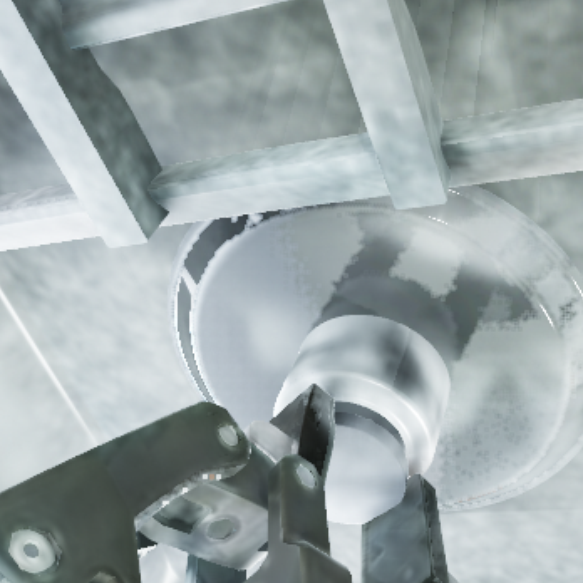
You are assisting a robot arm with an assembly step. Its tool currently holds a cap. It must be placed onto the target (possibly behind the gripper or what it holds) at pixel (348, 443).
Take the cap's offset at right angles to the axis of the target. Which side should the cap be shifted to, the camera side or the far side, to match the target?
The camera side, 4 mm.
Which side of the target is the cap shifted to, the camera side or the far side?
The far side, 4 mm.
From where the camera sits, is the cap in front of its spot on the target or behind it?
behind
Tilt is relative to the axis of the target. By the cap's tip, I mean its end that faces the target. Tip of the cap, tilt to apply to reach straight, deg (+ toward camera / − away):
4°
